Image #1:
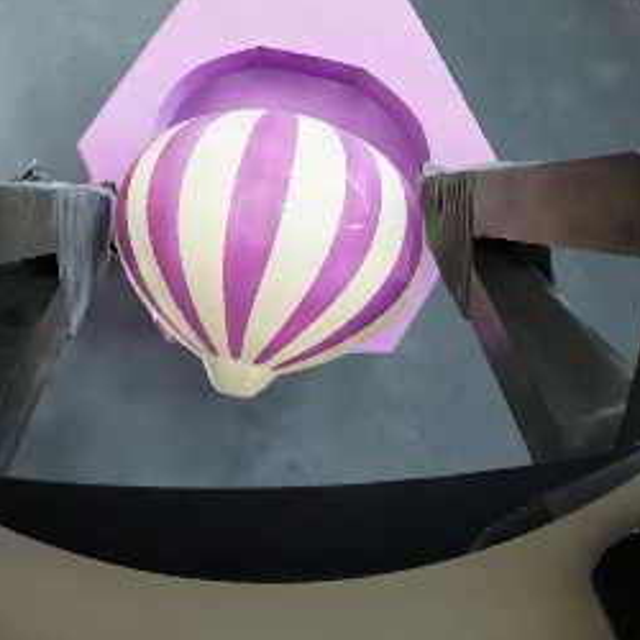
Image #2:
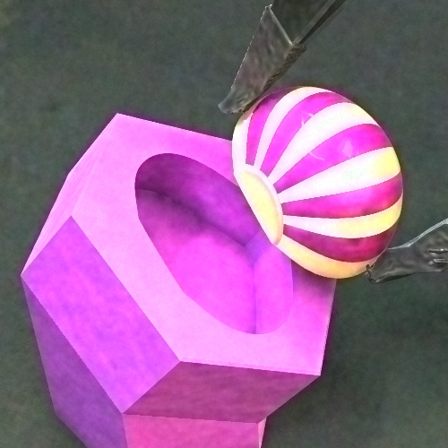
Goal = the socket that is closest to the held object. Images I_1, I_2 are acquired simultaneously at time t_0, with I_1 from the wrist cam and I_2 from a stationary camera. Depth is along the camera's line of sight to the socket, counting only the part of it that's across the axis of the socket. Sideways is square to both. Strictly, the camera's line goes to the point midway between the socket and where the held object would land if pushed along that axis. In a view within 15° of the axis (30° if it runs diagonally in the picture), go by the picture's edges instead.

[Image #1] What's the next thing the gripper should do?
Tilt the held object's back end 17° down in the image, pivoting on its leading end. Move the held object 0.53 cm right and 1.92 cm up in the image. Then slide it straight in.

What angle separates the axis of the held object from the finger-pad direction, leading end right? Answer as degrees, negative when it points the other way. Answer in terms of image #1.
1

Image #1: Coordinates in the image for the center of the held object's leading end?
(267,246)

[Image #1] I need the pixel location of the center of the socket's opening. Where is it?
(291,159)

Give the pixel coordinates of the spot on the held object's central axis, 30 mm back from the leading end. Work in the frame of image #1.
(263,183)

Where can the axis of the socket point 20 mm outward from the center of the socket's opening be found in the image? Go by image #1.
(295,145)

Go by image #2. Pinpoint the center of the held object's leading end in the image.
(309,188)

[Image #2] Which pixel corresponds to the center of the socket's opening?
(217,239)

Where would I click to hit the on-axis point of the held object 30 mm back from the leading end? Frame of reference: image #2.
(362,137)

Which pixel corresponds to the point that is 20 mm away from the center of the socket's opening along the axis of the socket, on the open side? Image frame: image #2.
(258,199)

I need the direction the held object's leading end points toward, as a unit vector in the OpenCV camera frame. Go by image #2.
[-0.36, 0.39, 0.85]

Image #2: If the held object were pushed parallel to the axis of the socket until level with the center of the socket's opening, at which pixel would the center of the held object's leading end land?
(263,232)

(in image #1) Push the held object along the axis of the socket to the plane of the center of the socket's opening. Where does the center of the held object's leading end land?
(266,247)

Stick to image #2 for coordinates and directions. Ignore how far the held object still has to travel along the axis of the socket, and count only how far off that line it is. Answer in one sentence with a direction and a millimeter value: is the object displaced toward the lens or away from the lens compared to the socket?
It is displaced 18.4 mm away from the lens.

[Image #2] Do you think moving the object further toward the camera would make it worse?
No

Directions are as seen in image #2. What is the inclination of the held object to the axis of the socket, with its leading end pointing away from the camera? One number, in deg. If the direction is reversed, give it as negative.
17
